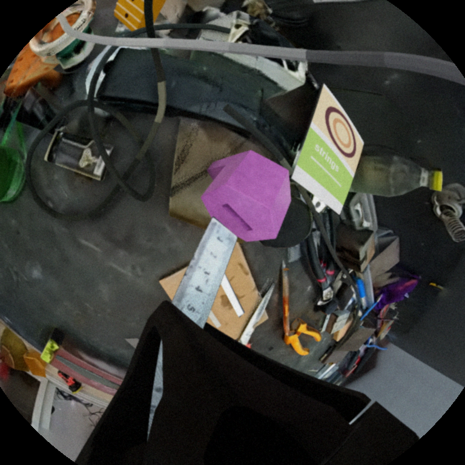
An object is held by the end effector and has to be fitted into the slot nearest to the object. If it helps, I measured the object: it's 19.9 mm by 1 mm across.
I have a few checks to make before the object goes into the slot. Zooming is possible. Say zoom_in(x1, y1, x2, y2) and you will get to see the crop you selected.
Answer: zoom_in(90, 160, 280, 350)
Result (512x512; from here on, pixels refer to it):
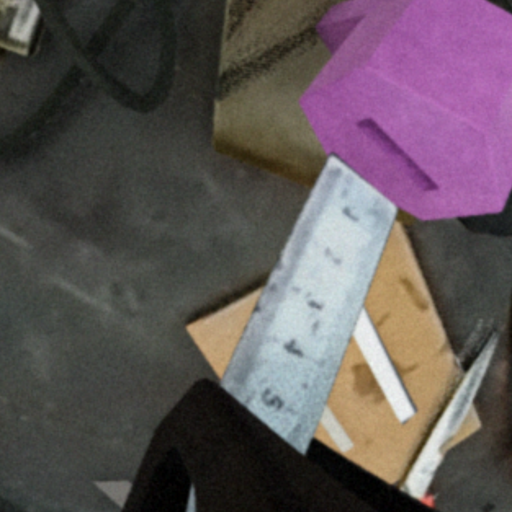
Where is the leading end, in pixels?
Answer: (366, 179)
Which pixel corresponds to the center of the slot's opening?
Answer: (398, 156)
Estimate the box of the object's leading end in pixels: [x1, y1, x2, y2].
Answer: [331, 151, 400, 205]
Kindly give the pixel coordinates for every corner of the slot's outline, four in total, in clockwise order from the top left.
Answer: (354, 122), (369, 116), (440, 188), (423, 191)
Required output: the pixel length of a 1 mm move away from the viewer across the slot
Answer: 2.3
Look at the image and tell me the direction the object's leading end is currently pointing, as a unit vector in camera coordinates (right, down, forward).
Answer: [0.29, -0.74, 0.60]
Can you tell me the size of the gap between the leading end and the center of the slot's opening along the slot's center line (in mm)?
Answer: 11 mm
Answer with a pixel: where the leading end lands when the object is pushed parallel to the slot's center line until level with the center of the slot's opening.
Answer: (389, 142)
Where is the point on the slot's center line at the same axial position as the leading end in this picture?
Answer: (377, 193)
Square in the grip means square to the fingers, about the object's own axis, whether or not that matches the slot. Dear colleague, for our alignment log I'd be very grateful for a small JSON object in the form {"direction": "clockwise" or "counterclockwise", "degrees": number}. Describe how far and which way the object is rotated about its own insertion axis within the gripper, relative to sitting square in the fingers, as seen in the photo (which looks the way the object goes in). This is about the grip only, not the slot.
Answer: {"direction": "counterclockwise", "degrees": 7}
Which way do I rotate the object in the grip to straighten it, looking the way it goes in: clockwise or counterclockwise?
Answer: clockwise
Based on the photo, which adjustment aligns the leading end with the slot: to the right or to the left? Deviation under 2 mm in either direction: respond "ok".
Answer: right
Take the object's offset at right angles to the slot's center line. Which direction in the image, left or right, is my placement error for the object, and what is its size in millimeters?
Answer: Left, 4 mm
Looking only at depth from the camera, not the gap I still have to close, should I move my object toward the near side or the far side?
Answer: Toward the far side.
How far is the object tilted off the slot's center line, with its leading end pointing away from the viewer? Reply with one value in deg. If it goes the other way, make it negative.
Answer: 11
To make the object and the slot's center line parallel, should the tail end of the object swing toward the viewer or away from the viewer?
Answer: away
